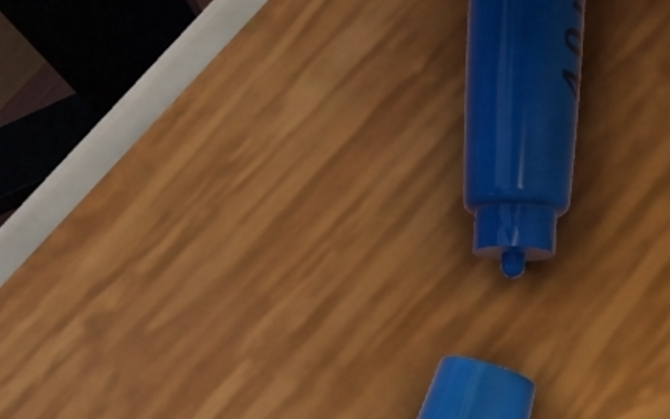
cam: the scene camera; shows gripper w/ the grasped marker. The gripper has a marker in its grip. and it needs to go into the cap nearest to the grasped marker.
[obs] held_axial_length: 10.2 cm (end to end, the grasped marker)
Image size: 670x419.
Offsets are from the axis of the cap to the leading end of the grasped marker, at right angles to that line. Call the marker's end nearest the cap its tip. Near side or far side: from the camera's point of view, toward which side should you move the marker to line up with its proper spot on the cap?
Near side

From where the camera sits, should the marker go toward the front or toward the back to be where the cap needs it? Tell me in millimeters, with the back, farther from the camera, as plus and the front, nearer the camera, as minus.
-2.2 mm

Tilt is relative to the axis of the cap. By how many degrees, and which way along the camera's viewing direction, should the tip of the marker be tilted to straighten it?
7° toward the camera

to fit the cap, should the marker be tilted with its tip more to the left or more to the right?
left

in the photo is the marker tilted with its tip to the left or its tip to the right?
right
